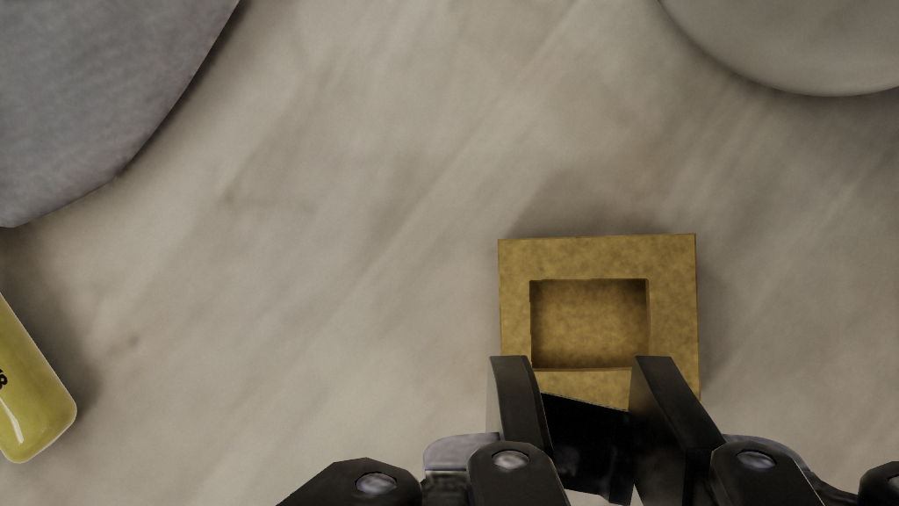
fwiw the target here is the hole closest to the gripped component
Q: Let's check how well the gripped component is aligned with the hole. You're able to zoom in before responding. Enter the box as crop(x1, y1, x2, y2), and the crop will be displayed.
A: crop(430, 136, 800, 506)
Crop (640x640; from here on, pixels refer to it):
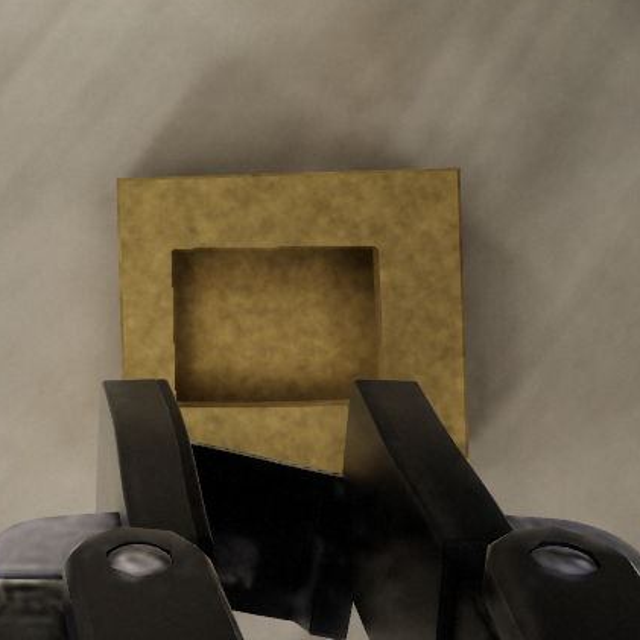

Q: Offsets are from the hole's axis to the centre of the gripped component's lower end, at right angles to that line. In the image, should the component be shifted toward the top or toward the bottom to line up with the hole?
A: Toward the top

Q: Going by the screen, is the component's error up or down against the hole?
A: The error is down on the screen.

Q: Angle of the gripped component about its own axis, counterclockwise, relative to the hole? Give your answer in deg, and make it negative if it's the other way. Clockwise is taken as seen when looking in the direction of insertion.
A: -13

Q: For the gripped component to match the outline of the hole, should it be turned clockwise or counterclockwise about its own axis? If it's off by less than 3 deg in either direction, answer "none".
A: Counterclockwise

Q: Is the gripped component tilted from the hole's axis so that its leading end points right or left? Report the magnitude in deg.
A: Left, 7 deg

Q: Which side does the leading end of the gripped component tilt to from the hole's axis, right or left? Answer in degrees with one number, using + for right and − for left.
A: -7

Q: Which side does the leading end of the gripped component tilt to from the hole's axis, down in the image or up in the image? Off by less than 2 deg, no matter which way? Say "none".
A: none
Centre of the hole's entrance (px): (277, 326)
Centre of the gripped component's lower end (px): (236, 529)
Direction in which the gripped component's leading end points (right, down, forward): [-0.04, 0.02, 1.00]

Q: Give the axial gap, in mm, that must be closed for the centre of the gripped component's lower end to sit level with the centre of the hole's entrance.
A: Hard to tell when looking along the axis: probably 14 to 36 mm. A side view would help.
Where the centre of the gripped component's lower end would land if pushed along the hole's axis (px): (225, 480)
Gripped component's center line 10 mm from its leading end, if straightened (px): (240, 549)
